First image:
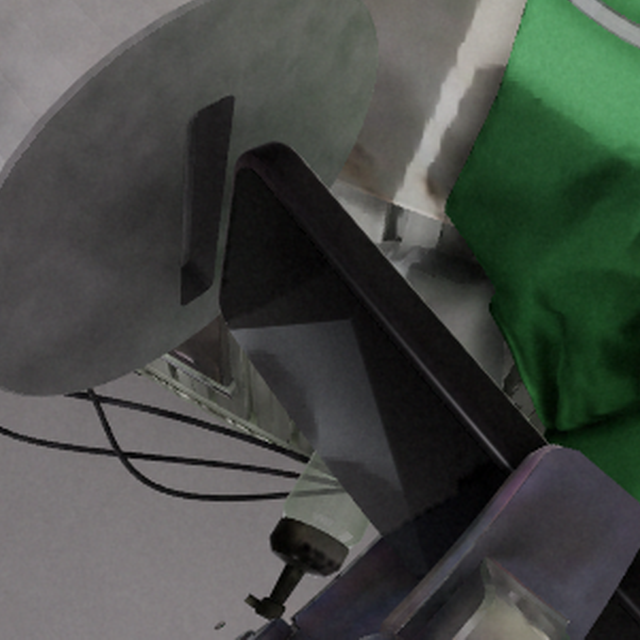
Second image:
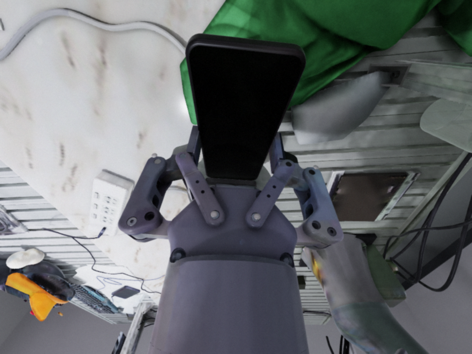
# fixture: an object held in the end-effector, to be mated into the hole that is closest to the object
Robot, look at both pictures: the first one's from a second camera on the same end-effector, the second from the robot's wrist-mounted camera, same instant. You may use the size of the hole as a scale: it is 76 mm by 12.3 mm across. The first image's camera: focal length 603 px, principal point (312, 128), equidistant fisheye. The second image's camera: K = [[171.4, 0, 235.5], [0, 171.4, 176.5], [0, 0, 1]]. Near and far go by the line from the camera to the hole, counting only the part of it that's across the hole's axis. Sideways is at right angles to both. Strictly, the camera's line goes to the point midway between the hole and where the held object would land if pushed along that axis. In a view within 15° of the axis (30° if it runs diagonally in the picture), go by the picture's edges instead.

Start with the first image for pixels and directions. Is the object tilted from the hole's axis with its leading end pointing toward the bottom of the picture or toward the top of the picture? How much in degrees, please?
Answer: 9° up
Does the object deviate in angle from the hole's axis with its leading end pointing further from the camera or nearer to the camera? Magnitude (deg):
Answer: 4° further
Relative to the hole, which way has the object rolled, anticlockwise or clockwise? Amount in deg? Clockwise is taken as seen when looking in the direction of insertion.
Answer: 1° anticlockwise
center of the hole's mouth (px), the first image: (202, 220)
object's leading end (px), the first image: (237, 232)
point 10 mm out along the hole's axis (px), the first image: (229, 248)
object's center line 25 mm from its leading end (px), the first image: (297, 313)
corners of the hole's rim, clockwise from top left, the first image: (187, 116), (236, 91), (212, 286), (180, 309)
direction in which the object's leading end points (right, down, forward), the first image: [-0.58, -0.65, 0.49]
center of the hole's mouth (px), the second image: (231, 182)
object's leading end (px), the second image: (231, 177)
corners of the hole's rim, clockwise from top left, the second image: (205, 177), (256, 181), (256, 187), (204, 184)
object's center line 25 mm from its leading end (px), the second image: (232, 168)
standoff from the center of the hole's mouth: 7.6 mm
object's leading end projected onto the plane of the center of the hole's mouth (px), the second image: (231, 180)
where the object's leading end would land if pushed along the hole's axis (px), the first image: (216, 212)
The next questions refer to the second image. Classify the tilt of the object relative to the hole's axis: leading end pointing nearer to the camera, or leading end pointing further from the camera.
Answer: further
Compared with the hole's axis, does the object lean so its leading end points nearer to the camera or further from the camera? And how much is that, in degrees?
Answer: 10° further
